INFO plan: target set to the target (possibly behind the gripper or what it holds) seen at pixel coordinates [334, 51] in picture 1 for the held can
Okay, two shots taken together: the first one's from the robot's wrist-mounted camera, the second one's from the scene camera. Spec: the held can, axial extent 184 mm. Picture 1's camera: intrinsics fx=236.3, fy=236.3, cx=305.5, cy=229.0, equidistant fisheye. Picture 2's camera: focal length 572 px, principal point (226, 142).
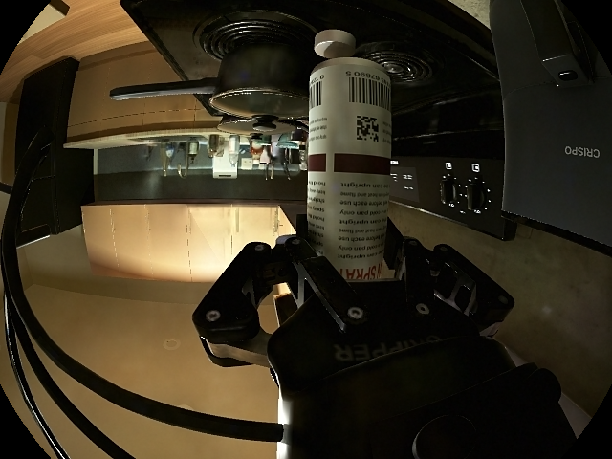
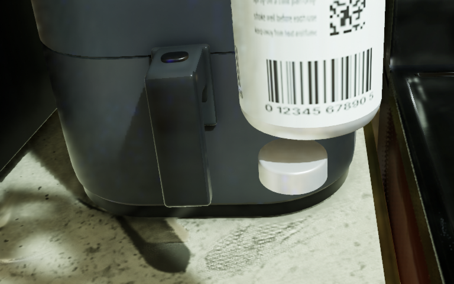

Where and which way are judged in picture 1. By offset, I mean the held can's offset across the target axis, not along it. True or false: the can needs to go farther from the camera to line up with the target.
False

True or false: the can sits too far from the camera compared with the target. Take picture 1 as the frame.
True

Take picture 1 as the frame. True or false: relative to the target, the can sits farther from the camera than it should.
True

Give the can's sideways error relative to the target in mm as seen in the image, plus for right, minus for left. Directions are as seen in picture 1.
+10.5 mm

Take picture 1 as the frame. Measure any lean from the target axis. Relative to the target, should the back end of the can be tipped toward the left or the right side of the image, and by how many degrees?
Toward the left side, 3 degrees
